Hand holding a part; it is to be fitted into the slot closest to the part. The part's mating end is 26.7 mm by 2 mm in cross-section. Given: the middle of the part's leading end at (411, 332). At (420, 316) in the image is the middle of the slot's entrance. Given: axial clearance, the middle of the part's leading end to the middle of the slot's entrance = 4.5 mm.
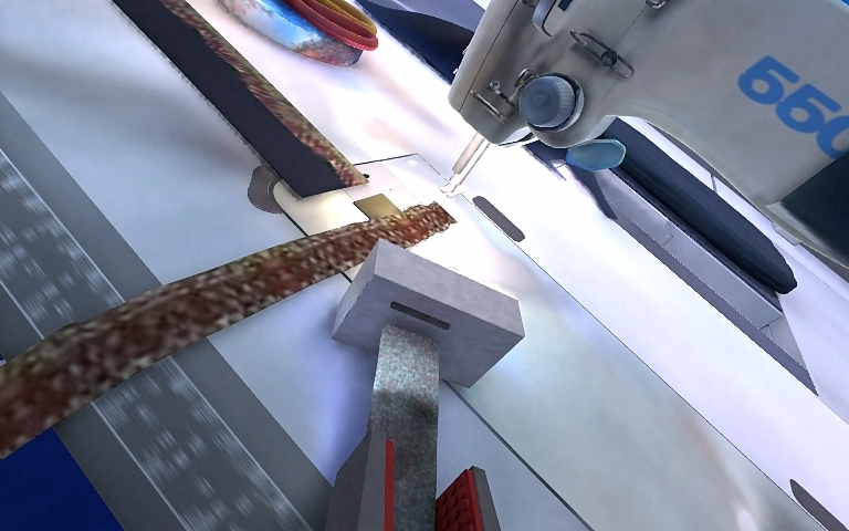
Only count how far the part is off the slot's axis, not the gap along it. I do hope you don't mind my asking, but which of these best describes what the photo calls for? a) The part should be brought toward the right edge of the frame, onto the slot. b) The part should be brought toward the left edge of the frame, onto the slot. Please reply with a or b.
a

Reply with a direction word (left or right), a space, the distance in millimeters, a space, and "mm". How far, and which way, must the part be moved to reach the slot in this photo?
right 3.6 mm

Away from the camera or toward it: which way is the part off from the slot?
away

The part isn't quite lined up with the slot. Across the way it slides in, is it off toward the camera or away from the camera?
away

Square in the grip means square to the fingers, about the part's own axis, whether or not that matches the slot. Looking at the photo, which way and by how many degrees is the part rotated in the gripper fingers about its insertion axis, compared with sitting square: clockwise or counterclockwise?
counterclockwise, 6°

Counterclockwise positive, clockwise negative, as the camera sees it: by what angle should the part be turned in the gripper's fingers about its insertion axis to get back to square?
-6°

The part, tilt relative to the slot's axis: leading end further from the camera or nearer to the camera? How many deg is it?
2° nearer

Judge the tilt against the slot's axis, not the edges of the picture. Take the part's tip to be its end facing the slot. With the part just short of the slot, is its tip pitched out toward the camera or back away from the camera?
Out toward the camera

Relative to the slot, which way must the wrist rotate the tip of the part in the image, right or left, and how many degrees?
Left, 2 degrees

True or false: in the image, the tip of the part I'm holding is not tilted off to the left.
True

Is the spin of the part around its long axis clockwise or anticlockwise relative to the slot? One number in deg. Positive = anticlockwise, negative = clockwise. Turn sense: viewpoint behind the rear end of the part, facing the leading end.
4

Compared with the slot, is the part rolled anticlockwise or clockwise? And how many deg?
4° anticlockwise
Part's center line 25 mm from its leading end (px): (407, 383)
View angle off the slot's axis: 46°
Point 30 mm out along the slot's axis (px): (419, 374)
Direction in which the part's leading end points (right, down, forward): [0.05, -0.67, 0.74]
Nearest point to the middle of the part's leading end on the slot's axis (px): (420, 324)
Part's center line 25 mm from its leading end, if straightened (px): (409, 382)
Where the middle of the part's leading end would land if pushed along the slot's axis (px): (412, 324)
